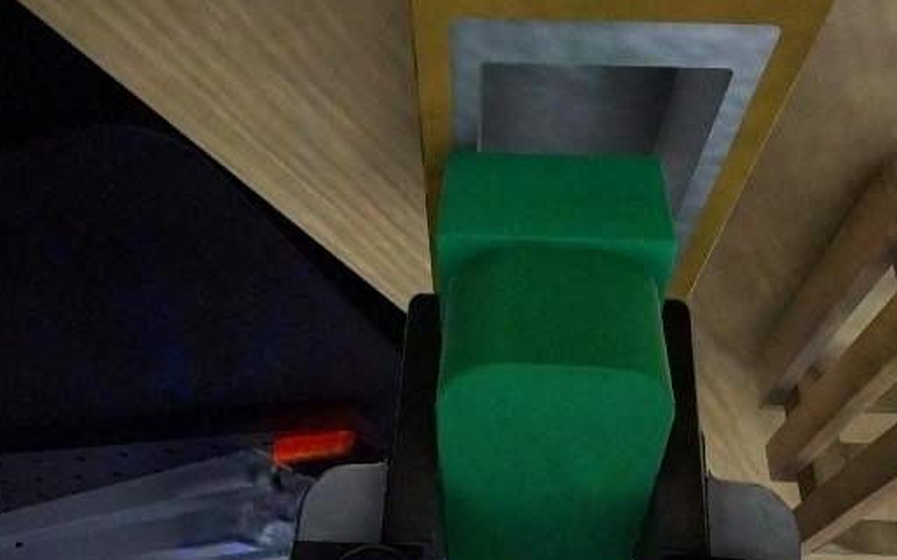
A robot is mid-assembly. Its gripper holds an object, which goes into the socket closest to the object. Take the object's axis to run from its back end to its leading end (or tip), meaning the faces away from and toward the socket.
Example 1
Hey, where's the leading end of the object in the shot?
(541, 304)
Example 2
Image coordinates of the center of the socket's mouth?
(576, 211)
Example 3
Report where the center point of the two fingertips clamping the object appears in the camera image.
(542, 323)
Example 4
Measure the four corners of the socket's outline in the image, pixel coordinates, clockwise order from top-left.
(478, 62), (735, 68), (640, 308), (475, 301)
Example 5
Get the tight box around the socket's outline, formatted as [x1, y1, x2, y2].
[475, 62, 735, 308]
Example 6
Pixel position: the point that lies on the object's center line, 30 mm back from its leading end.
(543, 451)
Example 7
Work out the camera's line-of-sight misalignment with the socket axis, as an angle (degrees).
55°
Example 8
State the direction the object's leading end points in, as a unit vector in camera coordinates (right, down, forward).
[0.08, -0.71, 0.70]
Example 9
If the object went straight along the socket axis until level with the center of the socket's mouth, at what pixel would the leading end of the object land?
(541, 251)
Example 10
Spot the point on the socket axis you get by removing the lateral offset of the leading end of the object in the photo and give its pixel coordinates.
(577, 267)
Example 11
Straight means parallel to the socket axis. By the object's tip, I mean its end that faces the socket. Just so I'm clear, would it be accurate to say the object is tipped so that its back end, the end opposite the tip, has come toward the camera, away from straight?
Yes
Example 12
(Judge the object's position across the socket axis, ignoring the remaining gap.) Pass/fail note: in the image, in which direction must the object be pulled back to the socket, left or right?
Right
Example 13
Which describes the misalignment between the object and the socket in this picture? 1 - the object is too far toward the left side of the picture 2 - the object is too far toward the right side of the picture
1
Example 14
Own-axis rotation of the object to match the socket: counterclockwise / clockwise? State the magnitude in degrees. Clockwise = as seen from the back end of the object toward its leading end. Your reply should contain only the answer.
clockwise, 1°
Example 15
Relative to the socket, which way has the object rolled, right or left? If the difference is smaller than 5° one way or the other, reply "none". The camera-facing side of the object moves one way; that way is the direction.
none
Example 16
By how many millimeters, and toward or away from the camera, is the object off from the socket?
12 mm away from the camera.
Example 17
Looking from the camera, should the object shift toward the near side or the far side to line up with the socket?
Near side
